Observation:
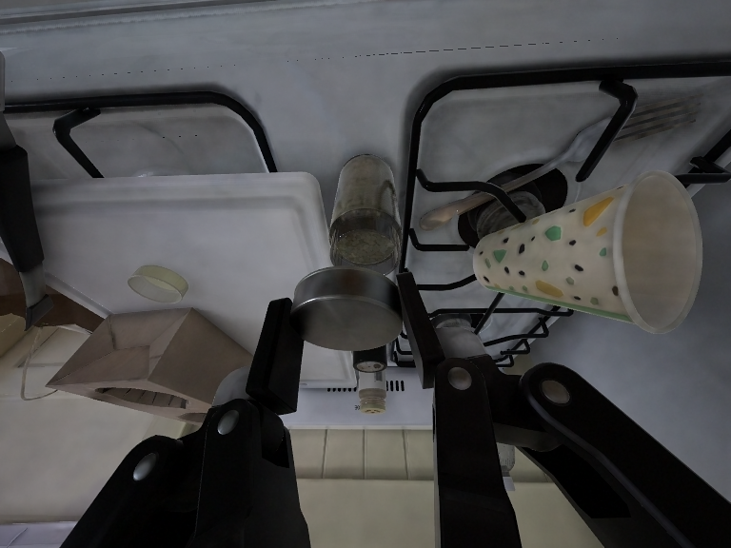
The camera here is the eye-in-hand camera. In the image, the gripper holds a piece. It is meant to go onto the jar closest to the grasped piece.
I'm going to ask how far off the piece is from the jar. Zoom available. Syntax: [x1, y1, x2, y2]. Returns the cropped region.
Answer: [210, 130, 410, 330]
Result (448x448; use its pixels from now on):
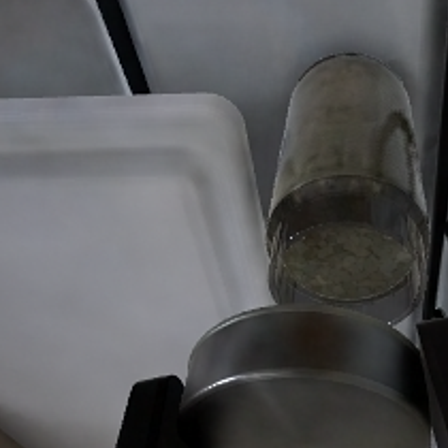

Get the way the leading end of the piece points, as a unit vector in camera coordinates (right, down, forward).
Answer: [0.02, -0.76, 0.65]

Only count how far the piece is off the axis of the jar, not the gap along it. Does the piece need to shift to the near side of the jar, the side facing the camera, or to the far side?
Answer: far

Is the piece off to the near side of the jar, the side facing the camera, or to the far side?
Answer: near

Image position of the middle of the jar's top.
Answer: (347, 285)

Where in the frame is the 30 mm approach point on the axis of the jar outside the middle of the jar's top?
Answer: (345, 388)

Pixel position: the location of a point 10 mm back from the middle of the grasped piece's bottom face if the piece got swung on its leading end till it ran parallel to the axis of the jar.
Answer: (306, 427)

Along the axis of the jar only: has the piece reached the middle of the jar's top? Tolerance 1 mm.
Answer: no

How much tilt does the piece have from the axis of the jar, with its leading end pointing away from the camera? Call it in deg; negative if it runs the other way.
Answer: -1

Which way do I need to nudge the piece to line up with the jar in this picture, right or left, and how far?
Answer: Right, 7.2 mm

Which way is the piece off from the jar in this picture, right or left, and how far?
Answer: Left, 7.2 mm

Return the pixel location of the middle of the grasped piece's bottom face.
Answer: (309, 381)
